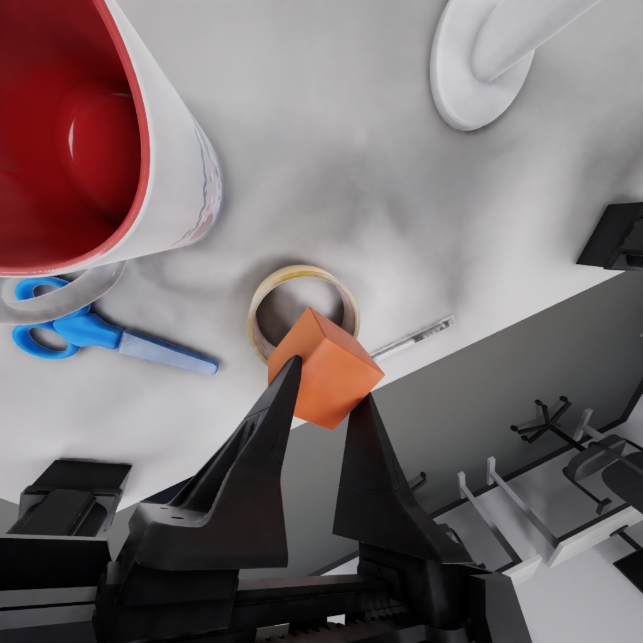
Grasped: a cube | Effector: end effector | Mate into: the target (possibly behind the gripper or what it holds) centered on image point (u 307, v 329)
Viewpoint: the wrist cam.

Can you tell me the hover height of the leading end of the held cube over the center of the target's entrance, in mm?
3.1 mm
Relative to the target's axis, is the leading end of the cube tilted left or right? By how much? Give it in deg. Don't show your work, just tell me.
left, 1 degree
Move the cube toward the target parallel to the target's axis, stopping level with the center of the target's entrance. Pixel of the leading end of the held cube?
[312, 345]
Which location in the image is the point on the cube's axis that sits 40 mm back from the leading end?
[326, 381]
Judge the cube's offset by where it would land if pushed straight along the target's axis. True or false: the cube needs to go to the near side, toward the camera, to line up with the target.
True
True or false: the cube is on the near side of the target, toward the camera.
False
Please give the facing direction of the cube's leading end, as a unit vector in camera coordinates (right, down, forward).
[-0.24, -0.40, 0.88]
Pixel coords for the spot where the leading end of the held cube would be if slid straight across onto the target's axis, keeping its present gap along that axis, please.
[307, 331]
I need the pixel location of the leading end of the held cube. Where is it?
[313, 348]
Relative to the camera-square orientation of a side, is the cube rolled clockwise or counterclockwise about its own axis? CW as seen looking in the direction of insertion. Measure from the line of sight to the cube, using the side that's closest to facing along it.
counterclockwise
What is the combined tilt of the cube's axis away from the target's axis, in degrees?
1 degree
